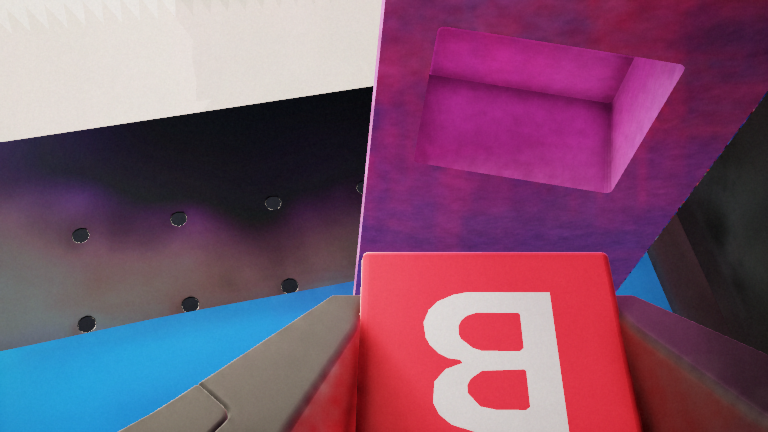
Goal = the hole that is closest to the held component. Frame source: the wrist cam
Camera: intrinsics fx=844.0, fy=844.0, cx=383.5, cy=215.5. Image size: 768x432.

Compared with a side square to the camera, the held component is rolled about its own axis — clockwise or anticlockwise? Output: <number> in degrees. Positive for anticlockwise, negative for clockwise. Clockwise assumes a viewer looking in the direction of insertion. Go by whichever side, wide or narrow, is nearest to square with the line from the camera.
-6

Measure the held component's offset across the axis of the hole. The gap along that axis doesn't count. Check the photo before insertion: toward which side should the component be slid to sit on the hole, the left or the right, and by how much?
The right, 5.6 mm

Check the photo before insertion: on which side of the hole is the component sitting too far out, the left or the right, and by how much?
The left, 5.6 mm

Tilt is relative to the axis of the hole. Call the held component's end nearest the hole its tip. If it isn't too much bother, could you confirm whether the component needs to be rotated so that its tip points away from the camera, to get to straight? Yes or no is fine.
No

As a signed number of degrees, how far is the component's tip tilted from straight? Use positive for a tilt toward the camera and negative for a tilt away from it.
-10°

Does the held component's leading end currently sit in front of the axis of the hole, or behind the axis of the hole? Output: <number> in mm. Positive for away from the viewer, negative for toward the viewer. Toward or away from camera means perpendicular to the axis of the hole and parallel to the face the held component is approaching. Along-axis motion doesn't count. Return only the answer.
8.4

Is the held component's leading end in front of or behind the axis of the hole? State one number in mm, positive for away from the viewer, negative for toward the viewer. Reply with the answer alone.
8.4

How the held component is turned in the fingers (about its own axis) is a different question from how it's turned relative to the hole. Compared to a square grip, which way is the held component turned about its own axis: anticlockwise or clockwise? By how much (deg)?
0°

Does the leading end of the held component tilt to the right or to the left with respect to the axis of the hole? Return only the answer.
left

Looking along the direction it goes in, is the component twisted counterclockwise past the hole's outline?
Yes.

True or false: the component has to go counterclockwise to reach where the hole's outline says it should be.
False.
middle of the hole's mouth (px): (534, 119)
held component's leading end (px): (476, 317)
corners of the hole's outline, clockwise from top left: (438, 25), (687, 64), (610, 193), (412, 162)
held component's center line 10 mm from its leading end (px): (481, 383)
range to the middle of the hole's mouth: 12.2 cm
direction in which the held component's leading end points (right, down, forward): [0.01, -0.76, 0.65]
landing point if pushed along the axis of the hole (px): (492, 150)
